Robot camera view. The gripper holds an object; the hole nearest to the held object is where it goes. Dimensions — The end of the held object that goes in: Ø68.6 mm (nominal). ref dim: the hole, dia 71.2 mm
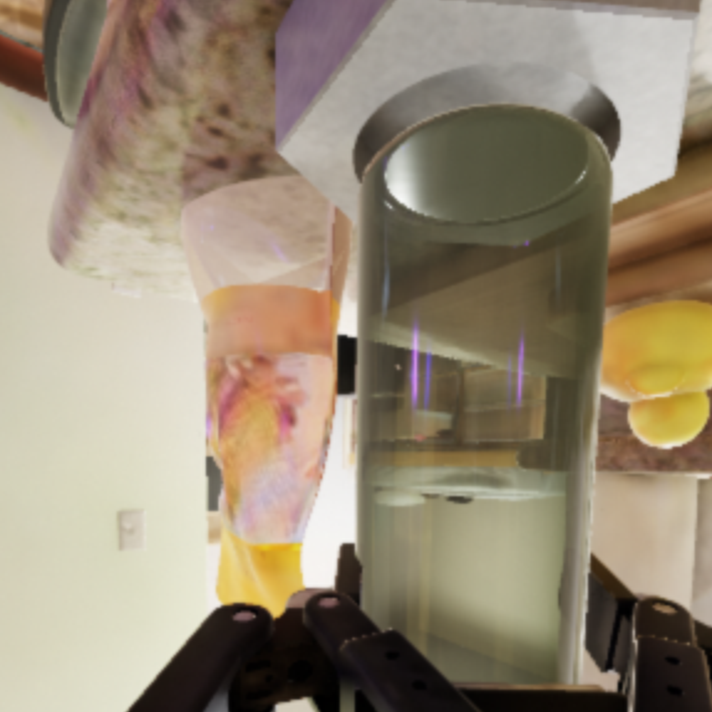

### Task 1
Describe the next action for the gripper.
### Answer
It's lined up and straight, so push it straight in.
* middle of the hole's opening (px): [480, 165]
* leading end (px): [480, 175]
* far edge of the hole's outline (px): [477, 226]
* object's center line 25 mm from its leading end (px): [477, 269]
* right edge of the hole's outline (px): [615, 154]
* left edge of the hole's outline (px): [355, 175]
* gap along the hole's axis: 3 mm
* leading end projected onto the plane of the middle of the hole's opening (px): [480, 165]
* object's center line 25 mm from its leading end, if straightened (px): [476, 268]
